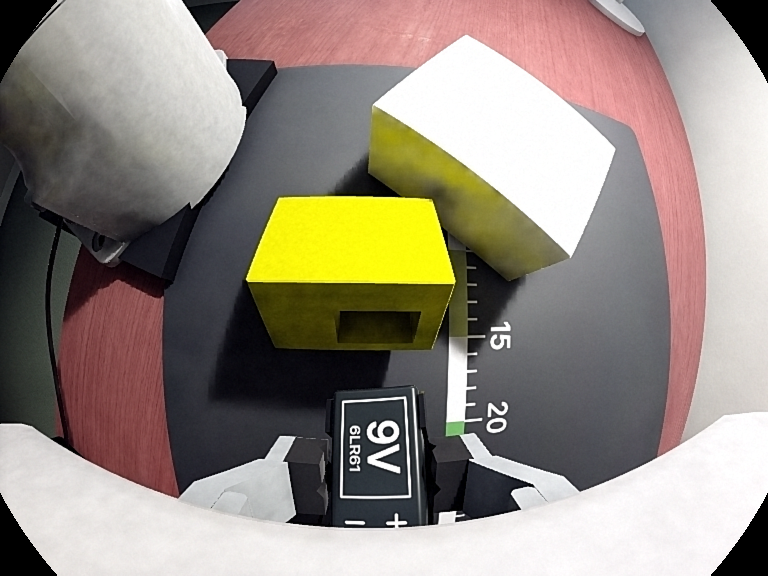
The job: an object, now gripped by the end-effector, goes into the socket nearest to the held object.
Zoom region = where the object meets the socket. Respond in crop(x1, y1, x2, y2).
crop(130, 180, 480, 530)
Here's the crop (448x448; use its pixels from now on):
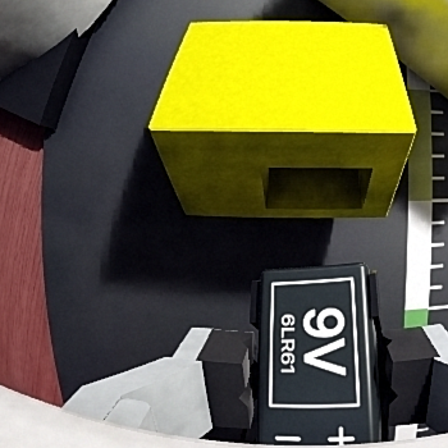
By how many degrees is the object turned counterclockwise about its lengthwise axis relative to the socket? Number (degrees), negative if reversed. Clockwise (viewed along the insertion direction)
+13
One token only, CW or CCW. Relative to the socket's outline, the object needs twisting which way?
CW
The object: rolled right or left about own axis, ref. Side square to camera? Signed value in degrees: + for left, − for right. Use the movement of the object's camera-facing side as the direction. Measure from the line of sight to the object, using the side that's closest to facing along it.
+11
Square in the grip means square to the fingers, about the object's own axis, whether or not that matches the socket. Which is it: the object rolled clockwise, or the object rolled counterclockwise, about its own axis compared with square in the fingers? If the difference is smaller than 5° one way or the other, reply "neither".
Counterclockwise
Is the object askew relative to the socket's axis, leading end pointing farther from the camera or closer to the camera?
Closer
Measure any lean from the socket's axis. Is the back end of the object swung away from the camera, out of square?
Yes
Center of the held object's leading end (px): [319, 273]
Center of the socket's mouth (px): [315, 190]
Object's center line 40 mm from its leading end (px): [323, 431]
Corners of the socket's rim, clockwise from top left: [260, 167], [373, 168], [362, 209], [265, 208]
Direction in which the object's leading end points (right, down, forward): [-0.02, -0.78, 0.63]
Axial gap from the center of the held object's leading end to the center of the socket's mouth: 26 mm
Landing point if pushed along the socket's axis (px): [317, 190]
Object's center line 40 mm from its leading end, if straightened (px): [325, 432]
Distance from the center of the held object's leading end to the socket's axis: 1 mm
